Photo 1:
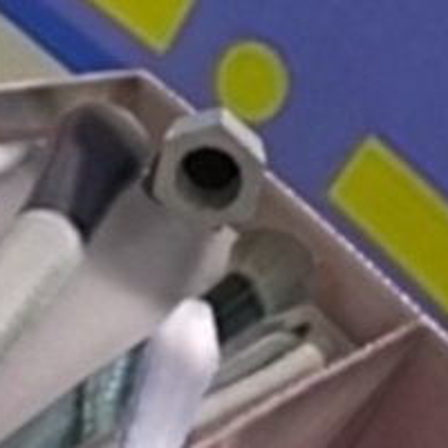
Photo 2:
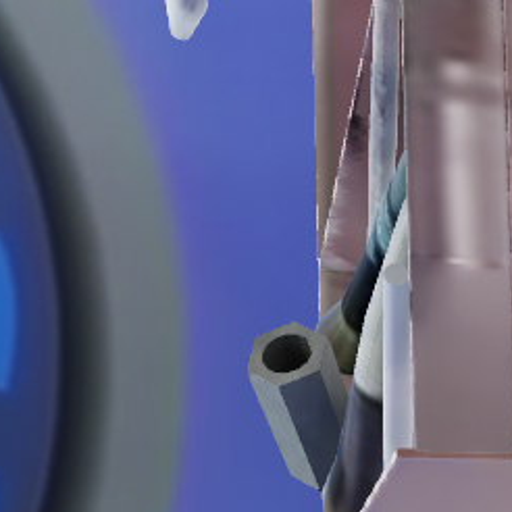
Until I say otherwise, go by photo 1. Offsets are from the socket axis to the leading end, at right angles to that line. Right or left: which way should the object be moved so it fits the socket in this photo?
left

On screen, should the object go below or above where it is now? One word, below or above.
above

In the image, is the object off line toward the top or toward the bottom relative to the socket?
Toward the bottom

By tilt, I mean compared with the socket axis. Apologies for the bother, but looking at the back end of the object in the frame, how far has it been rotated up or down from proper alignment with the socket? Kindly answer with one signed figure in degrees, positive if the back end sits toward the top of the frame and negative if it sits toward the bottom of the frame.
-26.3°

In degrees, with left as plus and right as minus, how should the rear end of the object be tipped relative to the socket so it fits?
-8.9°

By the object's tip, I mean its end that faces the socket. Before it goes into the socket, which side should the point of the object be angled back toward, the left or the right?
It should be angled back toward the left.

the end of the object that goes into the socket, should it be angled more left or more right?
left
